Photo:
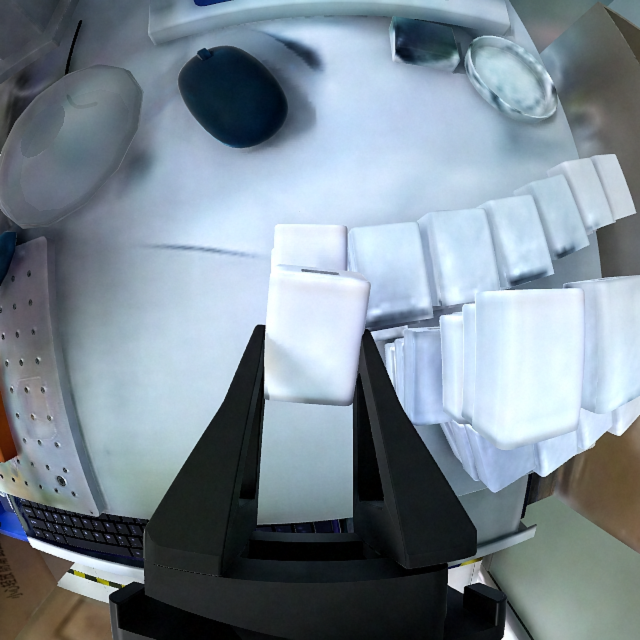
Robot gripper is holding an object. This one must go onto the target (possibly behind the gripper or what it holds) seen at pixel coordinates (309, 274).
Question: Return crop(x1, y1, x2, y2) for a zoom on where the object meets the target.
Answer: crop(120, 130, 490, 500)
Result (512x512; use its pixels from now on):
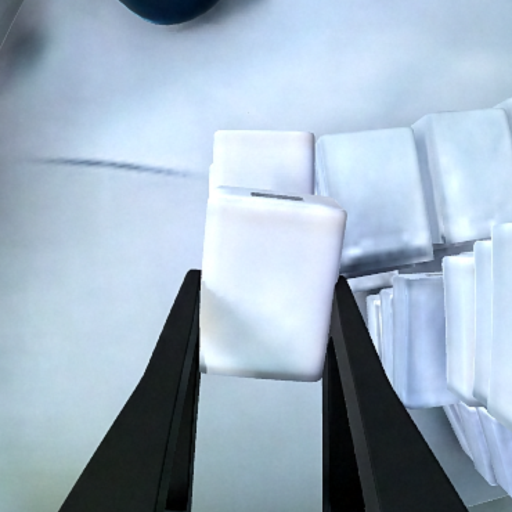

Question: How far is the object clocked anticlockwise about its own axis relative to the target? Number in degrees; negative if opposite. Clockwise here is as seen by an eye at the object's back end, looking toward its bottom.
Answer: -6.5

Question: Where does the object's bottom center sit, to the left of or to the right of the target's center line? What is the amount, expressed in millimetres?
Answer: 1 mm right

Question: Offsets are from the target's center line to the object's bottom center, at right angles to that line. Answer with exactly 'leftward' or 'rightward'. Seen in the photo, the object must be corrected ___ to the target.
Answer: leftward

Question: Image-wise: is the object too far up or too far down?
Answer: Too far down

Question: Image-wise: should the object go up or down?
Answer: Up

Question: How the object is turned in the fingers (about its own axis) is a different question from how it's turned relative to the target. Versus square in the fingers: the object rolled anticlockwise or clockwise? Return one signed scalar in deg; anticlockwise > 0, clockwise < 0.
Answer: -3.0

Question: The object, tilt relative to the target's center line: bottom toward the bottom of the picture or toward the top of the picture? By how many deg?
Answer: 15.5° up

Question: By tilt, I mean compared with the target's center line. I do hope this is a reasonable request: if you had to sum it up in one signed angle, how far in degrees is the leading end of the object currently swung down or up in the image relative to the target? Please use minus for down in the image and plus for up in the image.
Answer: +15.5°

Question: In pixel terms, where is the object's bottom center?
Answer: (266, 268)

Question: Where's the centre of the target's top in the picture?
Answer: (261, 200)

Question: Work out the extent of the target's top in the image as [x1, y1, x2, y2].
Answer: [212, 130, 311, 272]

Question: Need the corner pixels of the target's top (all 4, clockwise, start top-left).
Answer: (212, 131), (310, 130), (311, 271), (213, 272)

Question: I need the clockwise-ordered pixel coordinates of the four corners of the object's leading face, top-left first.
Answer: (216, 184), (333, 196), (311, 342), (205, 333)

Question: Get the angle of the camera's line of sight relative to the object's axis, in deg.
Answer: 19.2

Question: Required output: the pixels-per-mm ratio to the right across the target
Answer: 3.2

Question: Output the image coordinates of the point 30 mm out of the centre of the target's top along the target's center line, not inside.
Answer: (261, 189)

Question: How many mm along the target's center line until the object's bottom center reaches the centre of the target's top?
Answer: Unclear when looking along the axis: about 9 to 24 mm. A side view would help.

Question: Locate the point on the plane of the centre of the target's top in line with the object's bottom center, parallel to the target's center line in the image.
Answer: (266, 265)

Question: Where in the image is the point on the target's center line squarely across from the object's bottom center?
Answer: (261, 196)
